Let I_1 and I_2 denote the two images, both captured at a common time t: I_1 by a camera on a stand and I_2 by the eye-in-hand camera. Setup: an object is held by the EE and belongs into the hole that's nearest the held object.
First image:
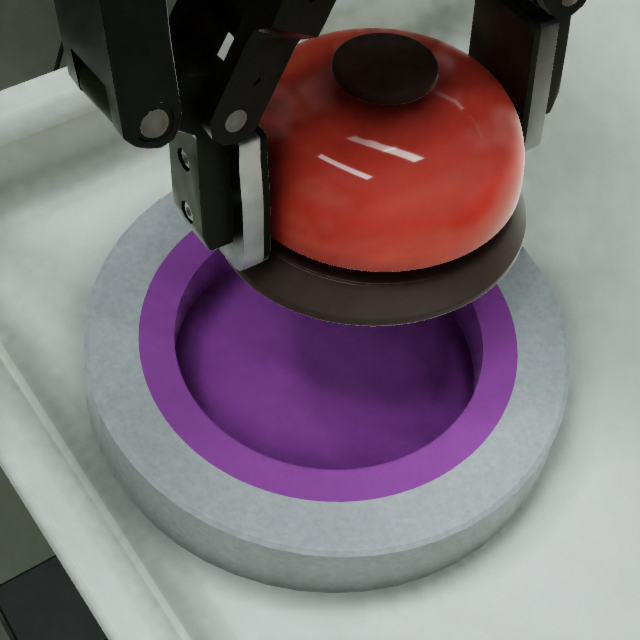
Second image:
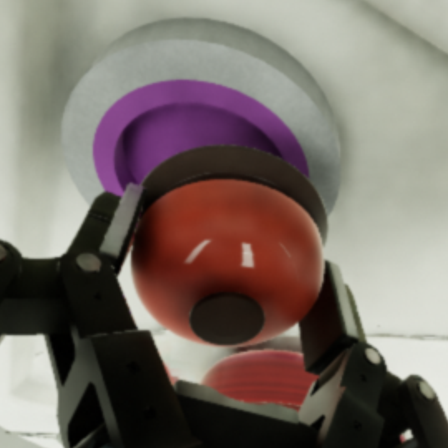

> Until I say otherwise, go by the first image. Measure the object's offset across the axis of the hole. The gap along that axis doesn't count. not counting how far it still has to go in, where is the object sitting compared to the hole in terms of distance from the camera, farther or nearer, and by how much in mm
farther, 16 mm
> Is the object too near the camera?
No
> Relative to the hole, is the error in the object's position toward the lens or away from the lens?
Away from the lens
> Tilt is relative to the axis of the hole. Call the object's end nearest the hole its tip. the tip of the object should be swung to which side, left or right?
left
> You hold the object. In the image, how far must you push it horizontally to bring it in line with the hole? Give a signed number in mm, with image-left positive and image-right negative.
+4 mm
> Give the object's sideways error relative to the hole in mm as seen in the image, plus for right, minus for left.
+4 mm
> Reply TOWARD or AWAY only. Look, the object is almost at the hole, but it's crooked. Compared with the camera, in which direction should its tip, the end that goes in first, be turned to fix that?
AWAY
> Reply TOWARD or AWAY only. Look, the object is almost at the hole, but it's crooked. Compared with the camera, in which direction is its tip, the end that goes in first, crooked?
TOWARD
